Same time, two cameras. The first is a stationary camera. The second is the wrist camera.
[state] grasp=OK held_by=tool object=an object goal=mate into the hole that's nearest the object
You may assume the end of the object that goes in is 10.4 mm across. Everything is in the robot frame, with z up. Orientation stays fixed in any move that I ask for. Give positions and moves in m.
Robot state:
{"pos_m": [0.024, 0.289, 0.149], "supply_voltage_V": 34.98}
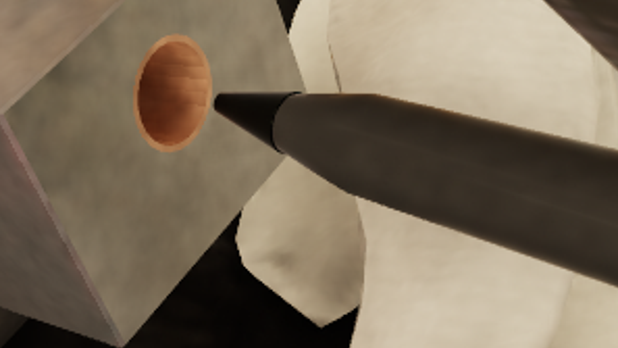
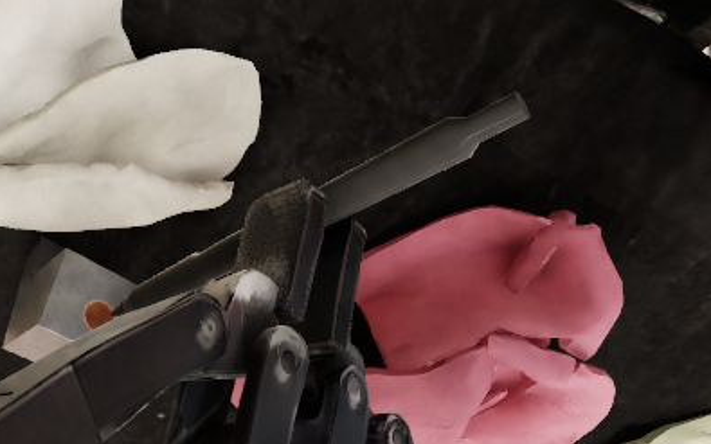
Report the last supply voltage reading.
34.98 V

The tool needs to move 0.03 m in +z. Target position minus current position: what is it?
[0.000, 0.000, 0.030]
